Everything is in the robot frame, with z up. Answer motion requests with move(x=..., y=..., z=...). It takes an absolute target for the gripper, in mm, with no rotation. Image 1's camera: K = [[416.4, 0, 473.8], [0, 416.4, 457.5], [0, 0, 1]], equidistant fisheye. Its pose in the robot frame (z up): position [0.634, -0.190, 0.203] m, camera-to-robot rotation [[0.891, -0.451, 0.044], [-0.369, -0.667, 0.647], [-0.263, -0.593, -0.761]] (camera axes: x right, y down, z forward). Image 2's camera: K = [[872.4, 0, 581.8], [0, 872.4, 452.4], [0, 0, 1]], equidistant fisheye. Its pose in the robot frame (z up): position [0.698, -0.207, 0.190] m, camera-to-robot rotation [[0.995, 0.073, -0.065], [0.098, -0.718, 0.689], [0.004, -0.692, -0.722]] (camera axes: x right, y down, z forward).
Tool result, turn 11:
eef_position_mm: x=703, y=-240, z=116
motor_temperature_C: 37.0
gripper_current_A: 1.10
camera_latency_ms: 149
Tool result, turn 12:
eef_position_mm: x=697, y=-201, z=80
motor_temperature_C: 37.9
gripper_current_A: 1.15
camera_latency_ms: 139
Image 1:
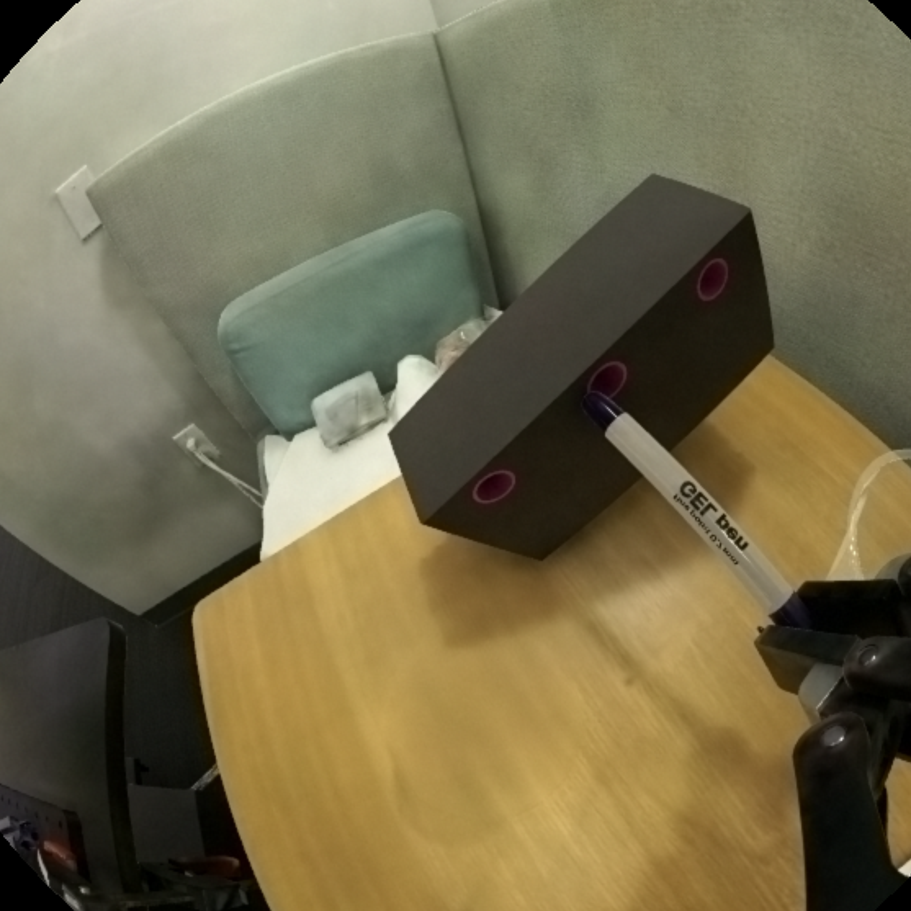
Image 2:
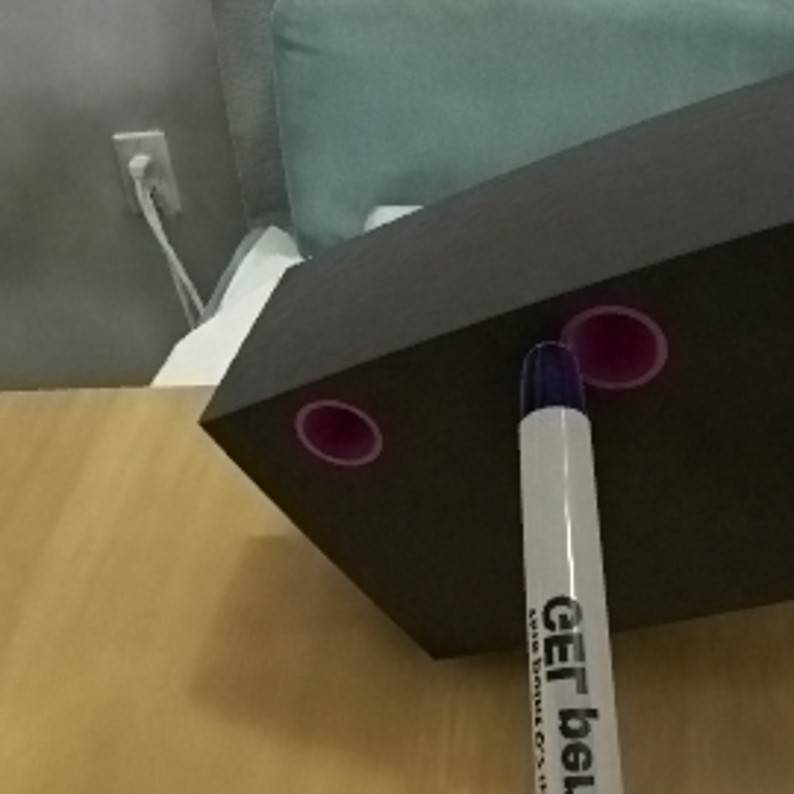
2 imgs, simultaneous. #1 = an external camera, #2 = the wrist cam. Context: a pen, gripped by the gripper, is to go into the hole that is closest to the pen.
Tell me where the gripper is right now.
x=697, y=-201, z=80
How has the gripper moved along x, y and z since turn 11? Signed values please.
x=-6, y=39, z=-36
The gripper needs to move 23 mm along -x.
move(x=674, y=-201, z=80)
